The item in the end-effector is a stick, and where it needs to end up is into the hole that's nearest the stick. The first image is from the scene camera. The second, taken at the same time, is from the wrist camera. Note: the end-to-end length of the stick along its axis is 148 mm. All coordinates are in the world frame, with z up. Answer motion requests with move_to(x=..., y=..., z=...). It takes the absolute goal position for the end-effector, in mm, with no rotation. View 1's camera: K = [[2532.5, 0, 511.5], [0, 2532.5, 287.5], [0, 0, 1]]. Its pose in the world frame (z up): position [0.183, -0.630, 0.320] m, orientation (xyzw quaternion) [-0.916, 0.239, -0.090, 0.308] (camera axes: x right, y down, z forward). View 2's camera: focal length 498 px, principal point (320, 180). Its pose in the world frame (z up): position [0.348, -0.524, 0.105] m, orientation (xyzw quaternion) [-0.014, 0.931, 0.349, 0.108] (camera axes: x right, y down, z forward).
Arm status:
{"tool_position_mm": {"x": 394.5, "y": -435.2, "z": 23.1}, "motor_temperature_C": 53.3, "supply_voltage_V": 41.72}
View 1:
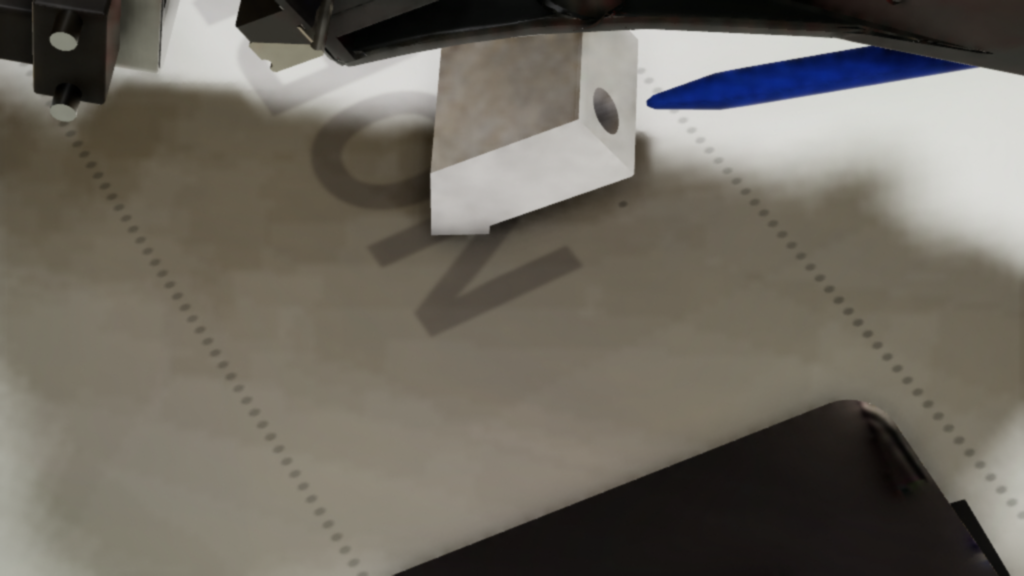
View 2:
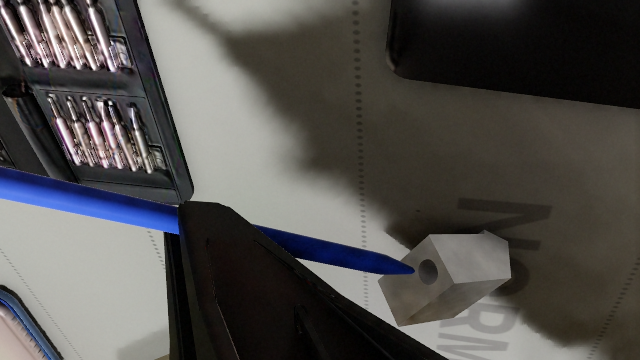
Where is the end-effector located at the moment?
{"x": 394.5, "y": -435.2, "z": 23.1}

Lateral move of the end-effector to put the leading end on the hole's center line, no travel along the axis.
move_to(x=395.6, y=-433.7, z=23.0)
